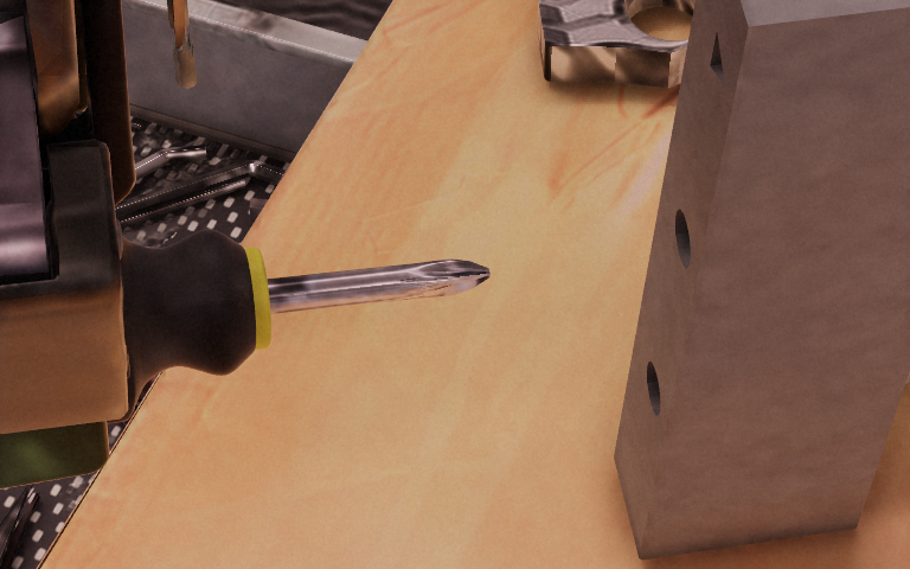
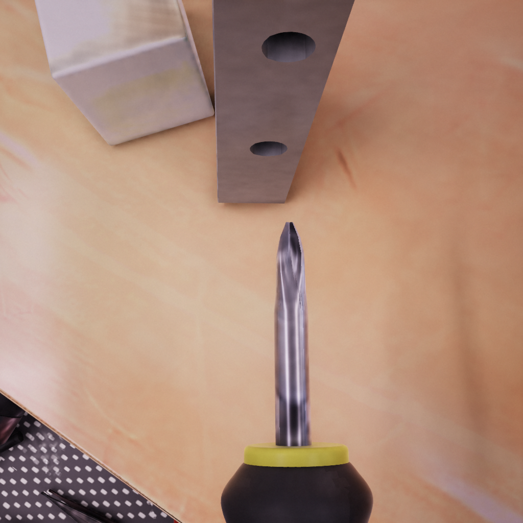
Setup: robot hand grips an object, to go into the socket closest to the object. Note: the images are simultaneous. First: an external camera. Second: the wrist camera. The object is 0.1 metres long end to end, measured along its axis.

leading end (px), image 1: (489, 273)
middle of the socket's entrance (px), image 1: (682, 238)
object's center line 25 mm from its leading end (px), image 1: (338, 289)
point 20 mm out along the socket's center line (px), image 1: (564, 254)
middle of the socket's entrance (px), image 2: (288, 48)
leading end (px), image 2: (289, 223)
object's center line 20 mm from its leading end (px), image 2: (291, 337)
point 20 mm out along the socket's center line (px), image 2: (290, 151)
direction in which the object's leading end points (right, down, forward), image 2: [-0.01, -0.97, 0.24]
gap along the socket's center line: 32.3 mm
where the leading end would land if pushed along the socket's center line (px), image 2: (286, 56)
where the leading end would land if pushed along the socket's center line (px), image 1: (680, 247)
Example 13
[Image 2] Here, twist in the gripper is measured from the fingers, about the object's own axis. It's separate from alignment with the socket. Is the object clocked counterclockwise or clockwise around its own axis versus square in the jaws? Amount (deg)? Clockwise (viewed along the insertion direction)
7° clockwise
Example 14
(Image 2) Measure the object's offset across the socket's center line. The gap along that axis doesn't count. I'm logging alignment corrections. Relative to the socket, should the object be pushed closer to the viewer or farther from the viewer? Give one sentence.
It should be pushed closer to the viewer.
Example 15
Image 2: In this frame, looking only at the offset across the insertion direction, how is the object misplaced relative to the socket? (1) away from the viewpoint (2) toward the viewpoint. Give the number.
1
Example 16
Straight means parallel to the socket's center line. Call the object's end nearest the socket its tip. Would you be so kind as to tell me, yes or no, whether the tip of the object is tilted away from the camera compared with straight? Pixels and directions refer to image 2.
Yes
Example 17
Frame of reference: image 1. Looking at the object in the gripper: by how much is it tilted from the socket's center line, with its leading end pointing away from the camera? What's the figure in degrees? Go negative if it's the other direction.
2
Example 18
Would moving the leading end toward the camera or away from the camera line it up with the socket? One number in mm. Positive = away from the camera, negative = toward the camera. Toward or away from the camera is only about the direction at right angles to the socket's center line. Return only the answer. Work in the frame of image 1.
-2.3
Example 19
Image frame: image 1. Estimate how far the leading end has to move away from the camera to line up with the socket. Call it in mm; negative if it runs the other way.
-2.3
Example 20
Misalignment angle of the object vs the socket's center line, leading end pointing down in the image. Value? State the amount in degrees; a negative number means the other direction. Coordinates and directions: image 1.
1
